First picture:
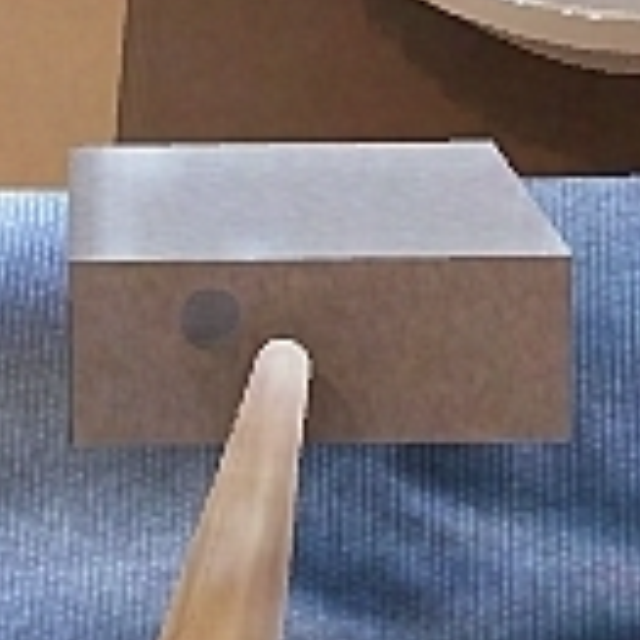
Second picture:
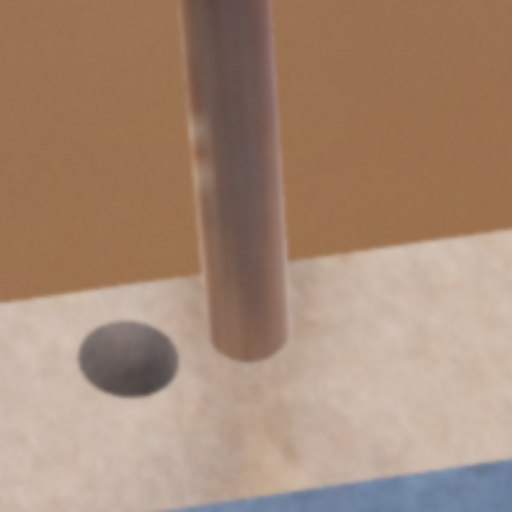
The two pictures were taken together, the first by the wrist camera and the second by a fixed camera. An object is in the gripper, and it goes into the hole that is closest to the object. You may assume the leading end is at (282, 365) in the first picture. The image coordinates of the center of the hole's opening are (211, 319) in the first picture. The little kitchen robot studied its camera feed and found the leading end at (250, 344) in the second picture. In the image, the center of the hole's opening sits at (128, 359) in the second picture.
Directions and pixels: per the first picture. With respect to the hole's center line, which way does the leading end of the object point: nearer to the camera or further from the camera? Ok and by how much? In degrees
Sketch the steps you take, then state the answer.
Leading end at (282, 365)
50 mm back along its center line: (263, 453)
If it were straight, that would be at (322, 519)
The difference has a component of 74.9 px nearer to the camera
At about 11.09 px/mm, that's 74.9 / 11.09 = 6.8 mm
Its back end leans asin(6.8 / 50) = 8° that way, so its leading end points further from the camera
Answer: Further, 8°
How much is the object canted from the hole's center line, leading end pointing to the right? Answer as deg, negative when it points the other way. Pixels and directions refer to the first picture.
4
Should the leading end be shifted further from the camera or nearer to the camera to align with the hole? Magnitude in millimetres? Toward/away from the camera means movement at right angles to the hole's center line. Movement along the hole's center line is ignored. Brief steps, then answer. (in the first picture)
The first picture: leading end at (282, 365), hole at (211, 319)
The second picture: leading end at (250, 344), hole at (128, 359)
Let g be the gap along the axis, d the offset away from the first picture's camera, and s the offset to the right in the first picture
s ≈ 6.4 mm
In the first picture it looks 5.9 mm out along the axis: 0.26 g + 0.97 d - 0.04 s = 5.9
In the second picture it looks 1.9 mm out along the axis: 0.65 g - 0.66 d + 0.38 s = 1.9
Solving: g = 4.4 mm, d = 5.2 mm
Answer: Nearer, 5.2 mm
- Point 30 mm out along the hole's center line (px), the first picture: (225, 399)
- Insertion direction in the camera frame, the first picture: [0.02, -0.08, 1.00]
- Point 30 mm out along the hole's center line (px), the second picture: (158, 65)
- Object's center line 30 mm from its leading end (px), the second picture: (225, 19)
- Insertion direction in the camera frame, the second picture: [-0.07, 0.65, 0.75]
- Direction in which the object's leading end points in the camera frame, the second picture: [0.06, 0.72, 0.69]
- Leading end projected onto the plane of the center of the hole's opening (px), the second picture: (245, 385)
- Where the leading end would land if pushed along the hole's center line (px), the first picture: (279, 354)
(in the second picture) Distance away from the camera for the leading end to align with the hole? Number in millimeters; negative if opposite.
1.2
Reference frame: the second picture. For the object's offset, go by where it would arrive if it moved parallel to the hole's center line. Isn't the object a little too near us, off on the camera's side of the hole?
Yes
